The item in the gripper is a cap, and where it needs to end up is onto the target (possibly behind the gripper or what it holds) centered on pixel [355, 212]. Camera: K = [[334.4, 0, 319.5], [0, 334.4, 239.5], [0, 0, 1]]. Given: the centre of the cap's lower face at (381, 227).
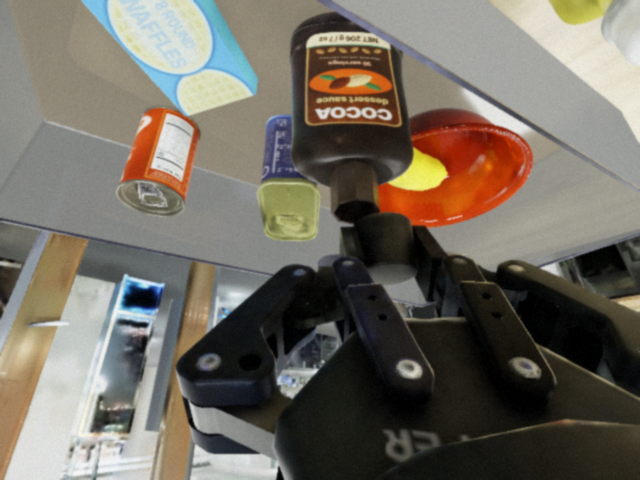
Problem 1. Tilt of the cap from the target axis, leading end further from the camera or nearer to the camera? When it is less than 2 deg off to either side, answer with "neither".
neither
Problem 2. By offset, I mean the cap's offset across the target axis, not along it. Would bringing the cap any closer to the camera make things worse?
No
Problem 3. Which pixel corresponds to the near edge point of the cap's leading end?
(380, 211)
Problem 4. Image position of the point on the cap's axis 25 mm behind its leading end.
(386, 273)
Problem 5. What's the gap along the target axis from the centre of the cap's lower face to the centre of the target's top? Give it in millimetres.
7.8 mm
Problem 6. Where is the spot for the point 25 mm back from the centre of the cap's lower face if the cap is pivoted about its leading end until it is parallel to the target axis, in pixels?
(385, 273)
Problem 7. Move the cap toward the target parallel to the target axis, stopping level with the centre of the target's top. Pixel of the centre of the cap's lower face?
(379, 214)
